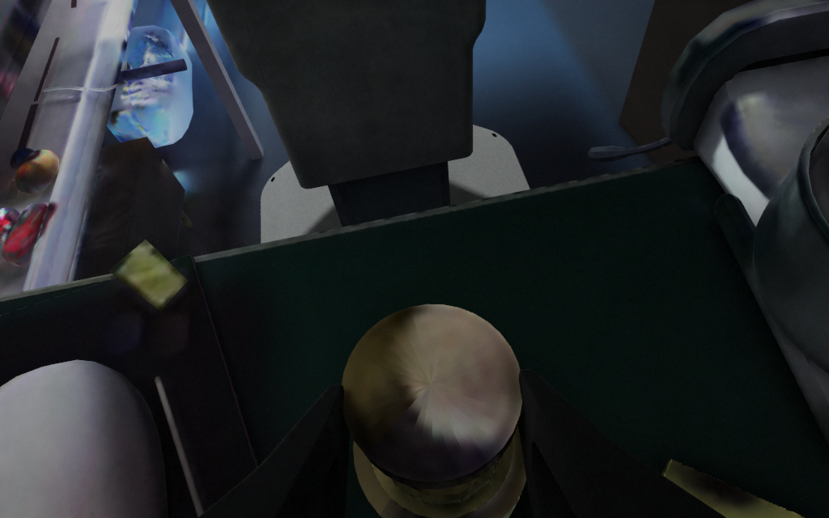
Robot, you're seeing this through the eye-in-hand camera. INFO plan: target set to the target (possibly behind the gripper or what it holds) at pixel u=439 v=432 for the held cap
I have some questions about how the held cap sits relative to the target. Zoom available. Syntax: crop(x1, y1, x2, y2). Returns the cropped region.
crop(320, 188, 650, 518)
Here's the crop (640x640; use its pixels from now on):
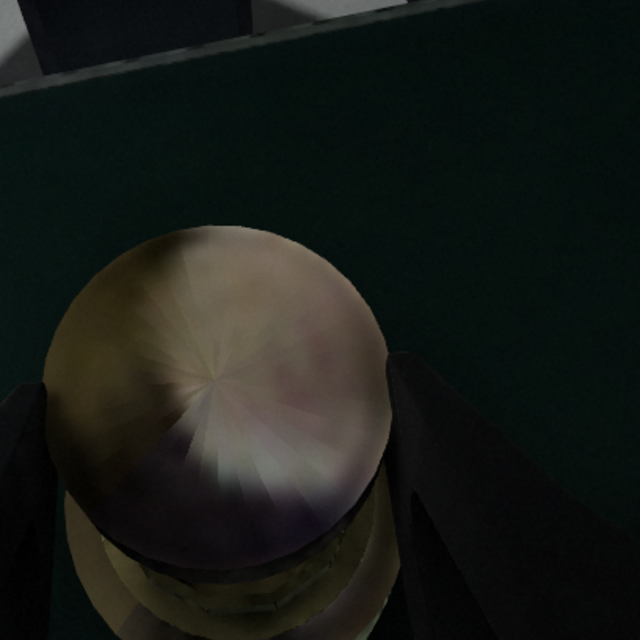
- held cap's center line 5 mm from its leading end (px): [216, 390]
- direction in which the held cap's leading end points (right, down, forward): [0.10, 0.55, 0.83]
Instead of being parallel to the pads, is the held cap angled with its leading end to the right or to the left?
right
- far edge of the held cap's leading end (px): [188, 259]
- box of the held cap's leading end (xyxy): [55, 255, 387, 584]
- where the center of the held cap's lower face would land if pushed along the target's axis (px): [230, 458]
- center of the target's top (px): [231, 474]
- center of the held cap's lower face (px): [219, 404]
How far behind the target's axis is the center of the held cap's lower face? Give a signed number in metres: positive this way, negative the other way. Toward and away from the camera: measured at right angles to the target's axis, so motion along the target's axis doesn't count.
0.0022
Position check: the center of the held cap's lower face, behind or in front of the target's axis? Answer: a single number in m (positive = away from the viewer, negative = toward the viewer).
0.0022
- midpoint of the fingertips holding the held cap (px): [215, 409]
